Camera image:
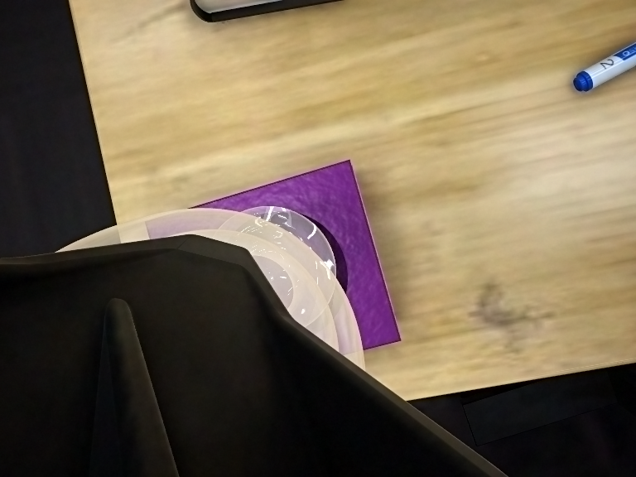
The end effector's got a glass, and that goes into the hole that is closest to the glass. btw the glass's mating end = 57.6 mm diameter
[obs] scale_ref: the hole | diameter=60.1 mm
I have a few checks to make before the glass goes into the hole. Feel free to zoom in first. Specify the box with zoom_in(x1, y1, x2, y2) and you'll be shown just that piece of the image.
zoom_in(80, 167, 390, 477)
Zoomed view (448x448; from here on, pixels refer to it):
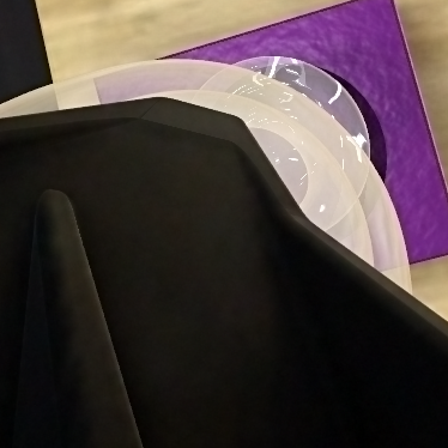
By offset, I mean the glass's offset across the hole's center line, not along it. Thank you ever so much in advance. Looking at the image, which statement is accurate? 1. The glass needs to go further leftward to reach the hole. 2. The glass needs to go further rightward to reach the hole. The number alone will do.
2
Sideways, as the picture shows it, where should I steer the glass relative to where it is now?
Further right
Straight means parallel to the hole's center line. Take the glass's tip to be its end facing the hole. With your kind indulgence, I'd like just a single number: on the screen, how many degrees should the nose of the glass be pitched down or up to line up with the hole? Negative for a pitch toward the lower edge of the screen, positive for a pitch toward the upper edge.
-12°
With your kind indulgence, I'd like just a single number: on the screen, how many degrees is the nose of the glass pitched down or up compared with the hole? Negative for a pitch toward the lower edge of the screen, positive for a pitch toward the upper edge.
+12°
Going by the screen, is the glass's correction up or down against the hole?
The correction is down on the screen.
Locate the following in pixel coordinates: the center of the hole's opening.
[291, 158]
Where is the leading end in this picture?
[275, 149]
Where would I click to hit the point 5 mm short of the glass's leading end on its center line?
[272, 154]
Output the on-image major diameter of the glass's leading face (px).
190 px
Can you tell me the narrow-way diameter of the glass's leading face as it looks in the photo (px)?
177 px
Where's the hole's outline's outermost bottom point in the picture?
[291, 253]
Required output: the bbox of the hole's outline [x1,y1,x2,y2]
[199, 63, 386, 253]
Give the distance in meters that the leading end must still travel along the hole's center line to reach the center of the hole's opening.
Unclear when looking along the axis: probably 0.0040 to 0.0260 m. A side view would settle it.
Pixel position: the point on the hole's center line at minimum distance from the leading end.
[285, 161]
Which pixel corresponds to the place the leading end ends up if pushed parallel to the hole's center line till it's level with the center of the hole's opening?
[281, 146]
